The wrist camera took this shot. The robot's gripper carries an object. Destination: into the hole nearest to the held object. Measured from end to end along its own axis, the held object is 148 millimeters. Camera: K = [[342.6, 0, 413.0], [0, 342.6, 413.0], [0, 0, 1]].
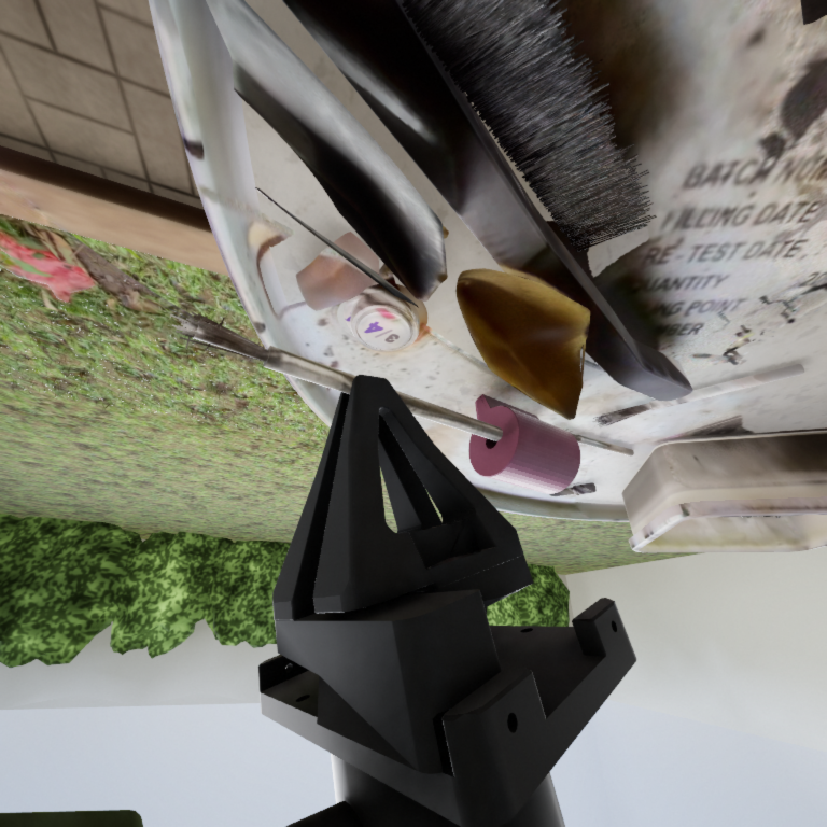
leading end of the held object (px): [498, 434]
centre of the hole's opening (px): [491, 440]
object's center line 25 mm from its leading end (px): [466, 422]
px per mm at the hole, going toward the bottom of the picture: 1.8
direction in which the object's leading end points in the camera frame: [0.77, 0.27, 0.58]
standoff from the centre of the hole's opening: 3.5 mm
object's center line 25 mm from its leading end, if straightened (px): [461, 421]
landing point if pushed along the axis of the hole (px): [503, 436]

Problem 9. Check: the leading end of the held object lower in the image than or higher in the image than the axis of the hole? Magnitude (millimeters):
4.2 mm higher

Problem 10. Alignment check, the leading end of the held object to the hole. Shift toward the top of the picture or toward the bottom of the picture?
down

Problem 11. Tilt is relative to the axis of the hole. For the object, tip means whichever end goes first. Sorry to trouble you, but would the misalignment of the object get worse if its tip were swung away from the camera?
Yes

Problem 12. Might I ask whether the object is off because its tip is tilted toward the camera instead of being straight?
No

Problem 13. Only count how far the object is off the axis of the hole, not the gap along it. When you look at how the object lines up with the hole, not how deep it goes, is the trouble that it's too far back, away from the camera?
No

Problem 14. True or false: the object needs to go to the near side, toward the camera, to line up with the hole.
False
